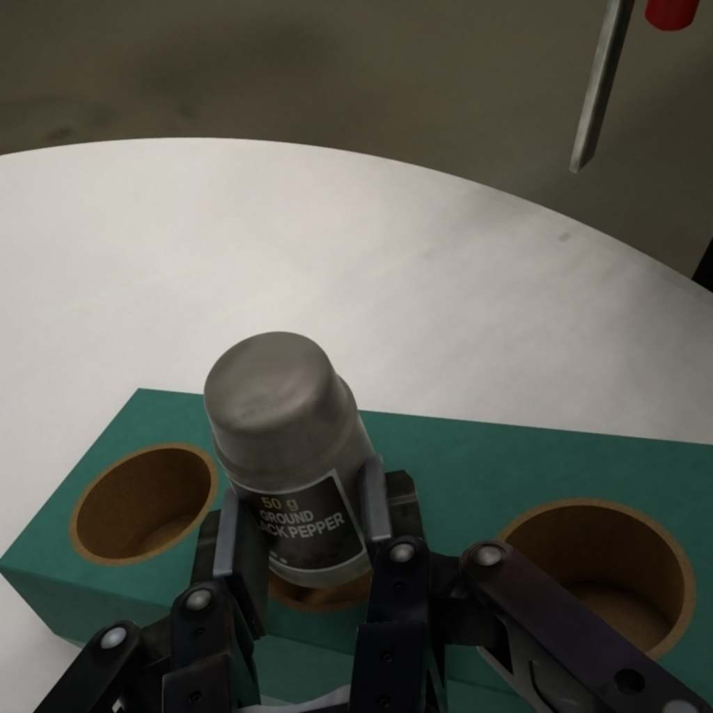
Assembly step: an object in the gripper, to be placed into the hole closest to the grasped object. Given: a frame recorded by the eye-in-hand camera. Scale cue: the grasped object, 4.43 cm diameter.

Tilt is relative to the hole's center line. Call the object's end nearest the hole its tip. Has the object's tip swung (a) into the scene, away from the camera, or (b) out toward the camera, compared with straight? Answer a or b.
a
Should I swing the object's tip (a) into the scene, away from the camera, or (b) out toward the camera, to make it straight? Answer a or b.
b
